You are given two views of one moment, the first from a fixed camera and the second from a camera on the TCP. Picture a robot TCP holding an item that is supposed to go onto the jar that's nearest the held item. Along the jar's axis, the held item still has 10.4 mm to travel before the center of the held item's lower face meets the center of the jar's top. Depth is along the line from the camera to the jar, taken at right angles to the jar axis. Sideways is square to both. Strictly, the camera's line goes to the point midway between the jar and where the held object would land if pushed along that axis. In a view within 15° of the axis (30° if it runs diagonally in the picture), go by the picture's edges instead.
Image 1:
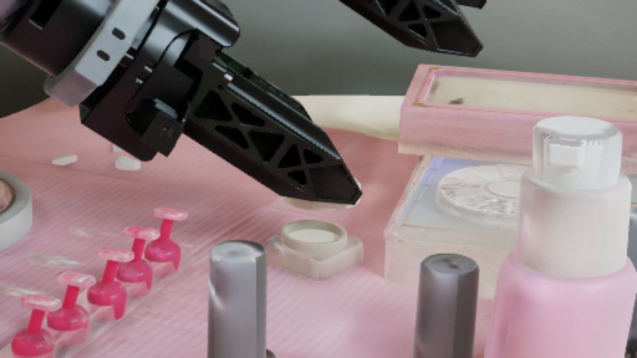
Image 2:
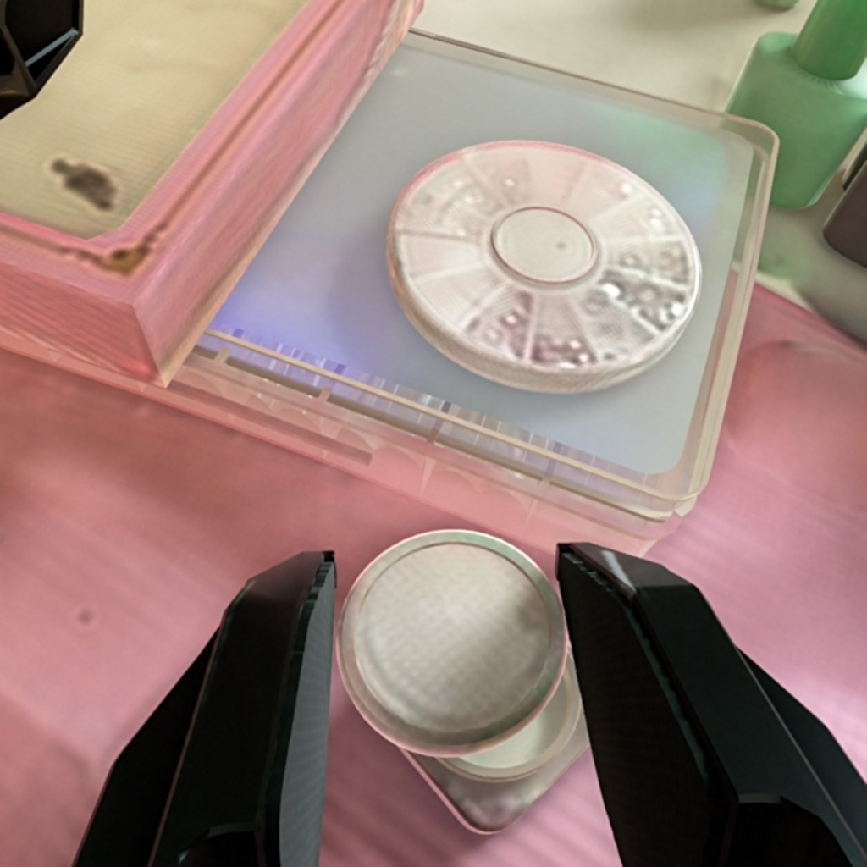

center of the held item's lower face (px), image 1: (321, 198)
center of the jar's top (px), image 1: (314, 231)
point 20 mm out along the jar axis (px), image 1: (316, 182)
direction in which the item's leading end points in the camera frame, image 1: [-0.01, 0.95, 0.31]
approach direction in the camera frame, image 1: [-0.03, 0.94, 0.34]
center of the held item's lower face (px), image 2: (451, 644)
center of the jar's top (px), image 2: (497, 687)
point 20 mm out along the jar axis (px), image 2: (520, 652)
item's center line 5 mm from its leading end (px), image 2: (453, 634)
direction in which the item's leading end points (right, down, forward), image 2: [-0.04, 0.51, 0.86]
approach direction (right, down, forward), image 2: [-0.08, 0.52, 0.85]
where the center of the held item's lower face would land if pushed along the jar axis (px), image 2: (444, 662)
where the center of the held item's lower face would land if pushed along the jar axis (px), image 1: (320, 223)

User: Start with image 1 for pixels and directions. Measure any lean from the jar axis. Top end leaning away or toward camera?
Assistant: away

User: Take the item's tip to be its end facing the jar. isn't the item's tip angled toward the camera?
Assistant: yes

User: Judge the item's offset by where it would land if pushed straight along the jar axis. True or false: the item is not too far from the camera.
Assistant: False

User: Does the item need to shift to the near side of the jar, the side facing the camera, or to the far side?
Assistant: near
